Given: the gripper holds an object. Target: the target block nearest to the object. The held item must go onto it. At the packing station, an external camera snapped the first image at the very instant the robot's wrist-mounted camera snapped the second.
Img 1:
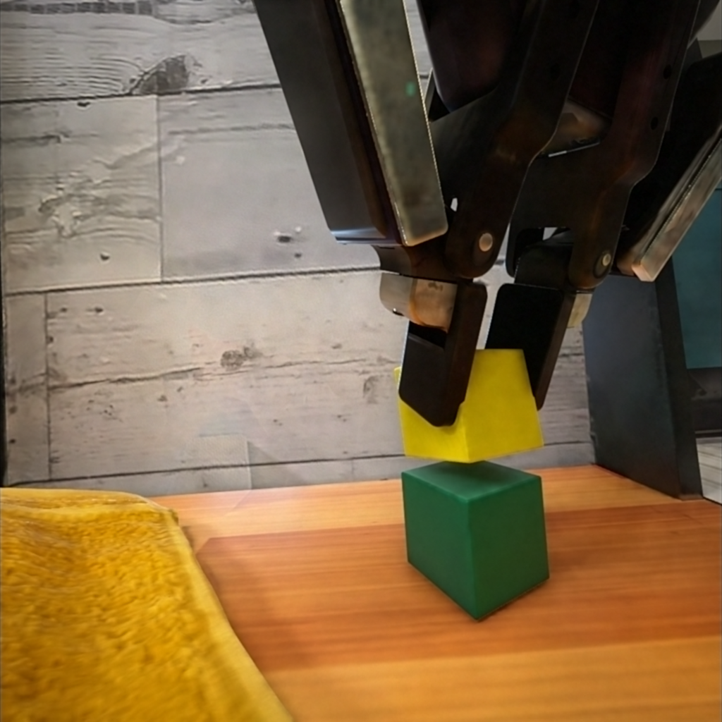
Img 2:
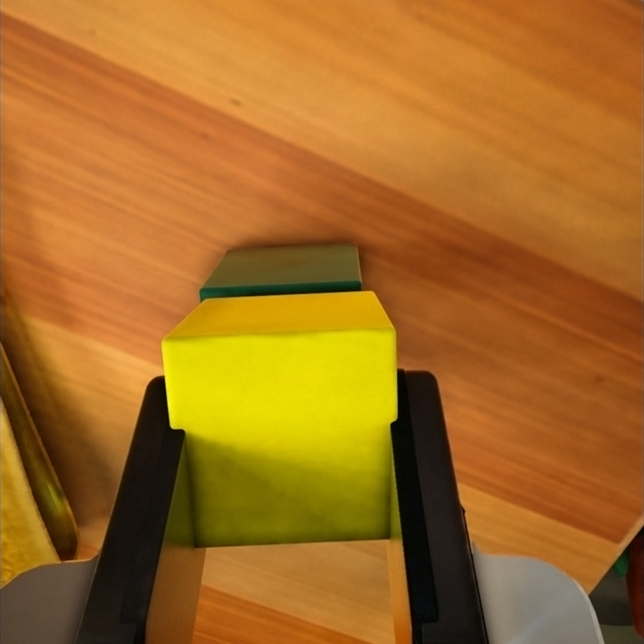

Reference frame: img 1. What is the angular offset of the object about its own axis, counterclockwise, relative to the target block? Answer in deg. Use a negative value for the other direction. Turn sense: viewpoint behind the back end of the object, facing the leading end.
0
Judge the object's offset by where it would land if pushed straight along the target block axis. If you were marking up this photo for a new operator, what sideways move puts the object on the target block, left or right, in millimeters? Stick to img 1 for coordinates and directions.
Left, 2 mm
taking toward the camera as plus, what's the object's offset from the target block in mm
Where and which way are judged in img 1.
-1 mm
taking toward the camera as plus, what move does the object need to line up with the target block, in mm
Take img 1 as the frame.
+1 mm
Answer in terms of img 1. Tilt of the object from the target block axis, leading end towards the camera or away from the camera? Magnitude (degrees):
towards, 8 degrees
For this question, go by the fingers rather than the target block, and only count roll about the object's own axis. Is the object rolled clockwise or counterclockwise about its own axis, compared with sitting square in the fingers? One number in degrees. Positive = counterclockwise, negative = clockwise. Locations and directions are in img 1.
1
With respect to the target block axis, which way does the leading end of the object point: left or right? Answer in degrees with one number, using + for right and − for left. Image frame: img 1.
4
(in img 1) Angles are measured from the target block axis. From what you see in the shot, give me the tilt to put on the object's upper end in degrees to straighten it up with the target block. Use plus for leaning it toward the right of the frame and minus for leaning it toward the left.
4°
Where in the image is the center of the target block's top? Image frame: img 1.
(466, 473)
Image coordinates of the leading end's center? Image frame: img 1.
(470, 452)
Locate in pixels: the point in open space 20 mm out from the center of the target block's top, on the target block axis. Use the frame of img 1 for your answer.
(461, 407)
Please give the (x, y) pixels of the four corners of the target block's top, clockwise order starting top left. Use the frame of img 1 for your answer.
(399, 471), (466, 454), (543, 475), (466, 501)
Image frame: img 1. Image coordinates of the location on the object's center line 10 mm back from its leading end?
(465, 419)
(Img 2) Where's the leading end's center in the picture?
(293, 376)
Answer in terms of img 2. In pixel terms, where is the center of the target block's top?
(285, 360)
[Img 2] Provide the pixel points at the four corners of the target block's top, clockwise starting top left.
(196, 288), (362, 281), (367, 427), (216, 432)
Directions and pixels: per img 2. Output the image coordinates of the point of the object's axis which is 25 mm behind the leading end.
(286, 431)
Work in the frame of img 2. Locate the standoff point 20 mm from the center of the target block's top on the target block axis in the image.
(275, 415)
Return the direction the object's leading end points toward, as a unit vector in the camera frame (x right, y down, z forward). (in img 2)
[-0.01, -0.21, 0.98]
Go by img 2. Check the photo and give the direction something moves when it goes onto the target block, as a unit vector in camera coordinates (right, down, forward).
[0.03, -0.36, 0.93]
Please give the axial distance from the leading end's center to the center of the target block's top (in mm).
6 mm
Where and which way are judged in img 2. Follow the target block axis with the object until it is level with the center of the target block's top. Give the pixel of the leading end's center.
(296, 361)
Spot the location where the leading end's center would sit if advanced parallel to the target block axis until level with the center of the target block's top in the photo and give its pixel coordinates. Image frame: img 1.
(471, 472)
